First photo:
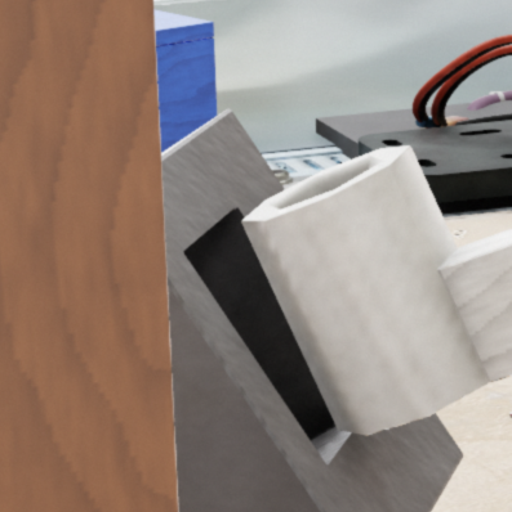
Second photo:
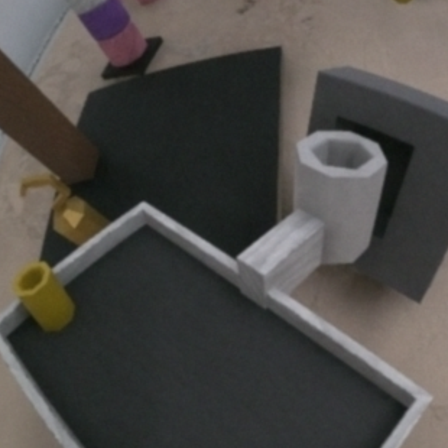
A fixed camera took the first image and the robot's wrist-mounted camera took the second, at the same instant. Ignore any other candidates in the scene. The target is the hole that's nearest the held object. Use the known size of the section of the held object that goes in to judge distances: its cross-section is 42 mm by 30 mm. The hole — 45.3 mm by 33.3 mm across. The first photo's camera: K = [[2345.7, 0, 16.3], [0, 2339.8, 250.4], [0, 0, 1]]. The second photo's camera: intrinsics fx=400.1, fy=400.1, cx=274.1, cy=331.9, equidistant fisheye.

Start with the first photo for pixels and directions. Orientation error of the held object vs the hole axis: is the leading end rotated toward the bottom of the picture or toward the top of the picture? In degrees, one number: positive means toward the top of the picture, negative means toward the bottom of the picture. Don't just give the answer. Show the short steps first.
Leading end at (301, 314)
30 mm back along its center line: (449, 263)
If it were straight, that would be at (438, 231)
The difference has a component of 32.8 px toward the bottom of the picture
At about 5.76 px/mm, that's 32.8 / 5.76 = 5.7 mm
Its tail end leans asin(5.7 / 30) = 11° that way, so its leading end points toward the top of the picture
Answer: 11
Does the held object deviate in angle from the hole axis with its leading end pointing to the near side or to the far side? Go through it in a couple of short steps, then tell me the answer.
If it were straight, the held object would be seen about 68° from end-on
It's seen about 64° from end-on
Its tail end leans 68 - 64 = 4° to the near side, so its leading end points to the far side
Answer: far side
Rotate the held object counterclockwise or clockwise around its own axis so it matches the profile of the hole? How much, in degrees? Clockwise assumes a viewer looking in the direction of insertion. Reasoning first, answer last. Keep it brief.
Across its leading end, its midline runs from (252, 210) to (349, 417)
Matched to the hole, that would run from (253, 209) to (348, 418)
So it's rolled about 1° counterclockwise
Answer: 1 degree clockwise
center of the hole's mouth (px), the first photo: (280, 331)
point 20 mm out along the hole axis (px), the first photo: (370, 277)
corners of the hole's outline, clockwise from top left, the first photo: (182, 251), (236, 205), (371, 405), (327, 465)
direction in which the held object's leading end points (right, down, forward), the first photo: [-0.79, 0.31, 0.53]
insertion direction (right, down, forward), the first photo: [-0.74, 0.50, 0.45]
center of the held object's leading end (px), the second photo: (356, 181)
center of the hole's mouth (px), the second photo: (361, 179)
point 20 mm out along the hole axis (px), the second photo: (340, 195)
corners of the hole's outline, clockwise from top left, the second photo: (337, 115), (414, 146), (382, 239), (317, 207)
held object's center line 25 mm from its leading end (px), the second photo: (319, 210)
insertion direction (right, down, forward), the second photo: [0.56, -0.59, 0.58]
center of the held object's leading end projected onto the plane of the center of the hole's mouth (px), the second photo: (361, 177)
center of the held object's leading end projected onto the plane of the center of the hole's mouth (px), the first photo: (278, 328)
